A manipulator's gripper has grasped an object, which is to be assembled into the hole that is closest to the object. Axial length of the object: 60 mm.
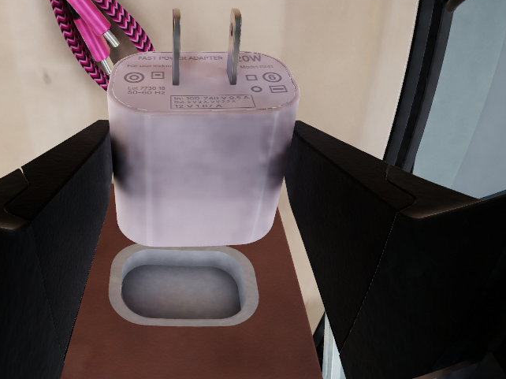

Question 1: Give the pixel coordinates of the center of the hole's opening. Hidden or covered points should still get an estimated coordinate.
[184, 283]
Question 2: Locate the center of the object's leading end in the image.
[195, 208]
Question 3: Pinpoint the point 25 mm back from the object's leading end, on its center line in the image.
[199, 140]
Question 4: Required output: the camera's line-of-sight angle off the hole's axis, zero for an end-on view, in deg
34
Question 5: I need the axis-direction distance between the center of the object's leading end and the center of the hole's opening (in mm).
57.3
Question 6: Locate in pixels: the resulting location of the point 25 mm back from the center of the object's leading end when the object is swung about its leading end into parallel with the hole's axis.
[208, 141]
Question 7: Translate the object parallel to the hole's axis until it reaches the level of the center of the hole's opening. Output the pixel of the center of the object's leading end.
[174, 307]
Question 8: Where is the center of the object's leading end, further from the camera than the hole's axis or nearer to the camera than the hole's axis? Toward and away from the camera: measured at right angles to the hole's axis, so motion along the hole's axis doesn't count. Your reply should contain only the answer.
nearer
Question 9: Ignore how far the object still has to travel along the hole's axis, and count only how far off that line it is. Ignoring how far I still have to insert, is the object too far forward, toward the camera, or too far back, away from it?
It's too far forward.
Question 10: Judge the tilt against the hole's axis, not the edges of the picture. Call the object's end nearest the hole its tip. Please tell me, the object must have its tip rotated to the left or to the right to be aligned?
To the left.
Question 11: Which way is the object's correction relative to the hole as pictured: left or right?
Right
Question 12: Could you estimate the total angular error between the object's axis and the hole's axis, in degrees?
5
